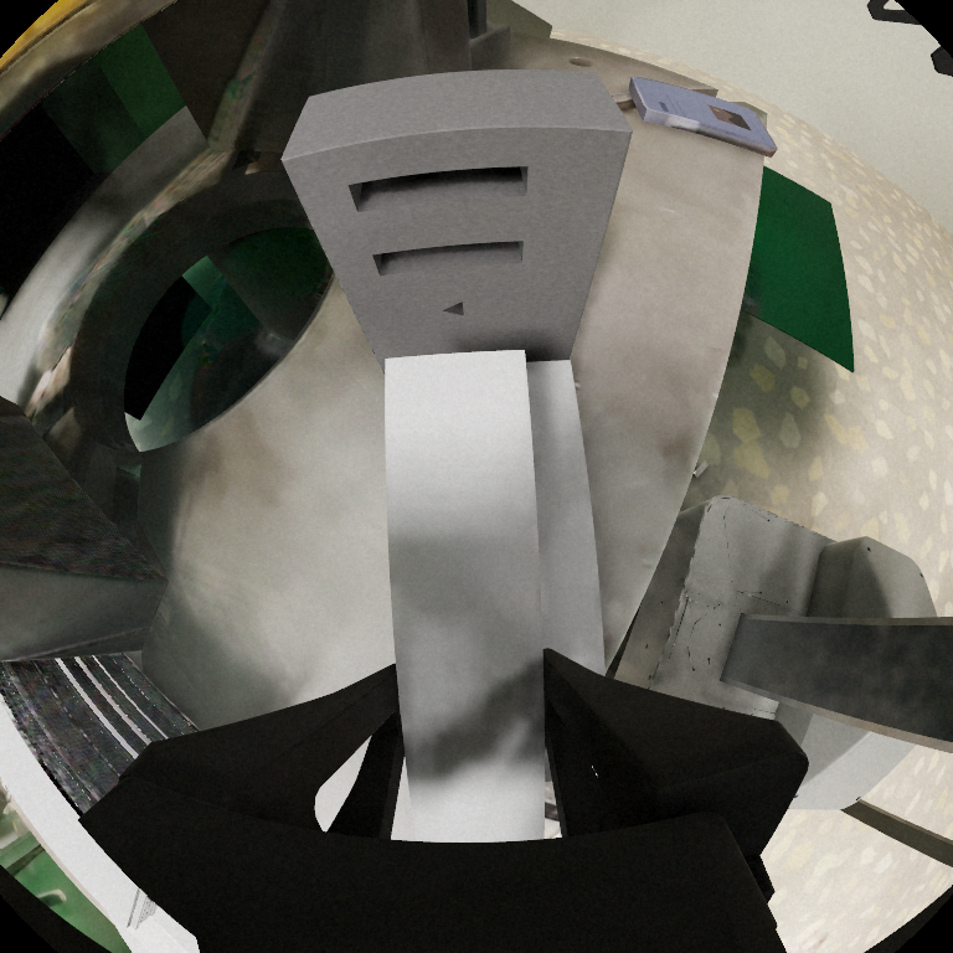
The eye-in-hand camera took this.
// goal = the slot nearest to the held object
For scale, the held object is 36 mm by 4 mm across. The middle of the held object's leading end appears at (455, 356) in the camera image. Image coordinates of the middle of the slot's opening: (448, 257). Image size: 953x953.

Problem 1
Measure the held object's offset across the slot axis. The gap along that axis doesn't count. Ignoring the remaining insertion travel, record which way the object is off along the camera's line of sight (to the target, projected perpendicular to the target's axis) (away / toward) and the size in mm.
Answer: Away, 7 mm
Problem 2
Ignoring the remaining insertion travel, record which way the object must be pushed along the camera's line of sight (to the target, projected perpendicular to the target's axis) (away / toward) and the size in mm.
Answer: Toward, 7 mm
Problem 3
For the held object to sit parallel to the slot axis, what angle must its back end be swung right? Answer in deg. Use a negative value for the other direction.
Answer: +1
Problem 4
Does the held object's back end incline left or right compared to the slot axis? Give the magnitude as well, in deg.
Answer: 1° left
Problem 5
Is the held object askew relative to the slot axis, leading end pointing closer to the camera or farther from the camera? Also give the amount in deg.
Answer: 7° closer
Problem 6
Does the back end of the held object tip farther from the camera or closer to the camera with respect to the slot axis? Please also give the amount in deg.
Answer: 7° farther
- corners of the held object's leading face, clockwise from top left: (385, 358), (524, 349), (523, 355), (388, 364)
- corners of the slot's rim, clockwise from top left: (372, 255), (523, 240), (522, 263), (379, 275)
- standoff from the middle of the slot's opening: 29 mm
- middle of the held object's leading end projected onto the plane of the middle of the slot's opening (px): (451, 273)
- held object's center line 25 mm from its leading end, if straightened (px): (459, 446)
